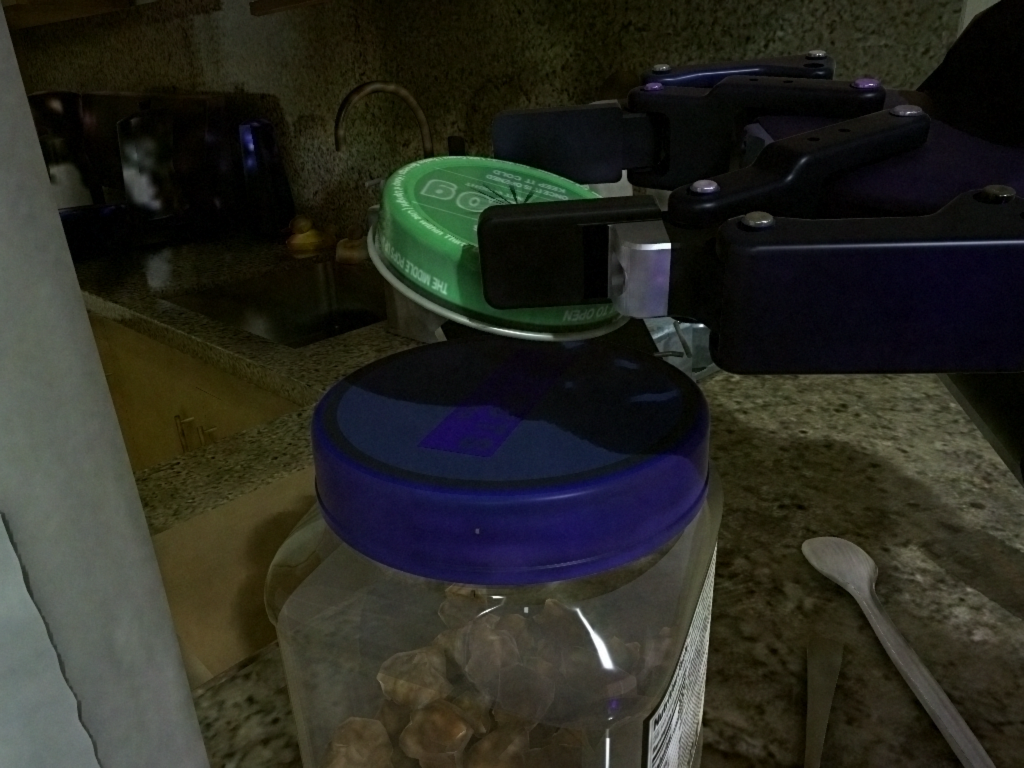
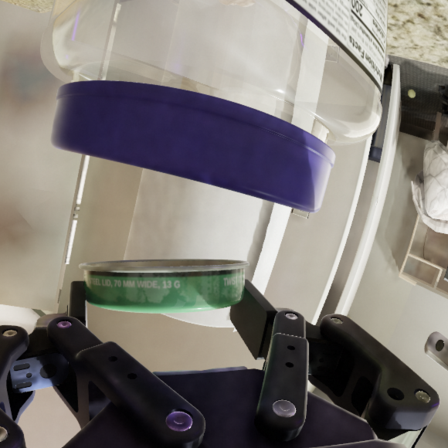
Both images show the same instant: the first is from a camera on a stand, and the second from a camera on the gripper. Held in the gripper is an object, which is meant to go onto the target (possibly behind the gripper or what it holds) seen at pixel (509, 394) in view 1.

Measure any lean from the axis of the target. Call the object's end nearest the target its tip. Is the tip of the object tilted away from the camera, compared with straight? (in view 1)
Yes
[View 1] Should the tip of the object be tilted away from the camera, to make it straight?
No
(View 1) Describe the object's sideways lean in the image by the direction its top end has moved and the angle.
Right, 15°
